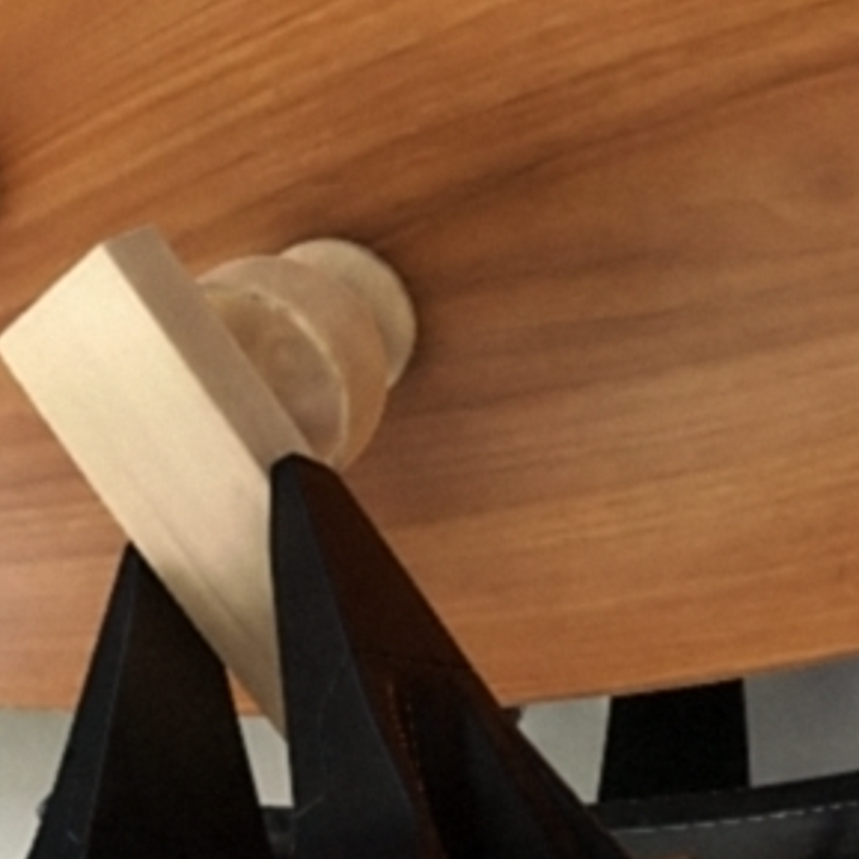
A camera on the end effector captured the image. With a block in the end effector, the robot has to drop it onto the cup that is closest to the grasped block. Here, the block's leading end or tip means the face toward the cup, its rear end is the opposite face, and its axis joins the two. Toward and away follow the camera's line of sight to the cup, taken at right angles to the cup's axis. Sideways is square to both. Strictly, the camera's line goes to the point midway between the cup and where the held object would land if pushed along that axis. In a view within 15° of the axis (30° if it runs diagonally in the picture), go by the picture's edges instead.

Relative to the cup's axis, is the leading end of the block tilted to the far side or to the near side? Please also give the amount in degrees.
Near side, 1.2 degrees

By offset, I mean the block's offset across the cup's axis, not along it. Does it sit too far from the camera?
No.

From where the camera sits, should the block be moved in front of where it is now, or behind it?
behind
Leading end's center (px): (255, 497)
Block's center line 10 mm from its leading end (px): (227, 527)
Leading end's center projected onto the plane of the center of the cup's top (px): (298, 451)
